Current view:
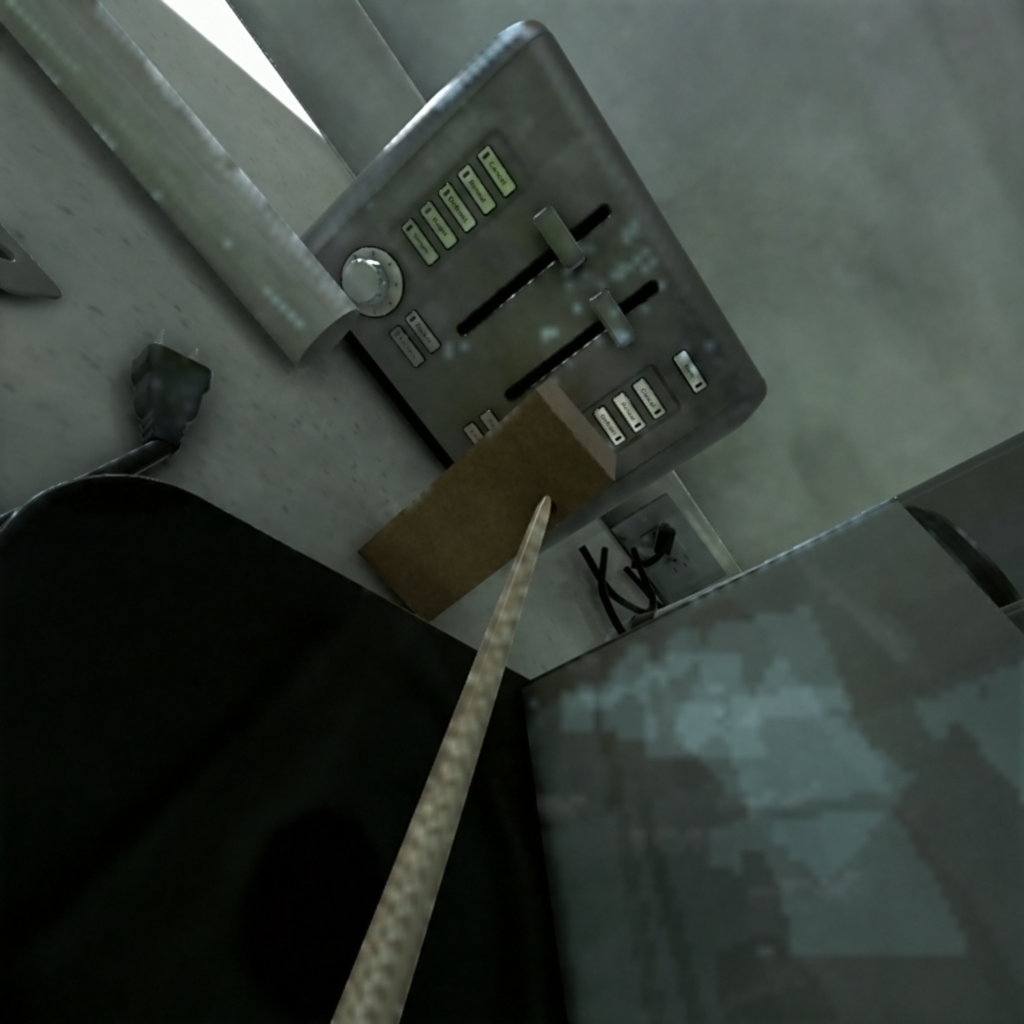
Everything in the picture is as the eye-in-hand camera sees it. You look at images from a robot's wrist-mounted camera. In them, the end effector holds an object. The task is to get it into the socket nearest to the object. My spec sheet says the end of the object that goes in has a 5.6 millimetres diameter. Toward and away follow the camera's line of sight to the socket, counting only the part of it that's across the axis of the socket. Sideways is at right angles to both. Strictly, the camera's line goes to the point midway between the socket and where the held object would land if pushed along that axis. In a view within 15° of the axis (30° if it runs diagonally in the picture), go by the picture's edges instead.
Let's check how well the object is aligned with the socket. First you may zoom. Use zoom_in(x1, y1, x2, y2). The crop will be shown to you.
zoom_in(510, 440, 620, 550)
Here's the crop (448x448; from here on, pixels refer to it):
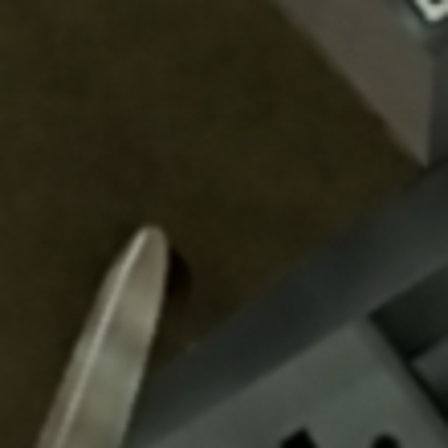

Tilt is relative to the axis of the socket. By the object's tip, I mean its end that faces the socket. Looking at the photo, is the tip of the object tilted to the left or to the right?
To the left.

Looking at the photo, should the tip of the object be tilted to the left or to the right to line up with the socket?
To the right.

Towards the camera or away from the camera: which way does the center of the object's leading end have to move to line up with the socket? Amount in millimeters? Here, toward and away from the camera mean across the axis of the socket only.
8.9 mm away
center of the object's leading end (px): (151, 237)
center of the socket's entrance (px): (149, 281)
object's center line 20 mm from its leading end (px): (125, 314)
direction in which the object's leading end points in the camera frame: [0.17, -0.35, 0.92]
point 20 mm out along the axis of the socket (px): (119, 354)
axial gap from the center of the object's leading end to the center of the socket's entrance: 12.2 mm
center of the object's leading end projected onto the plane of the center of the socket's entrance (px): (169, 198)
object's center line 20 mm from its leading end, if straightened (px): (119, 311)
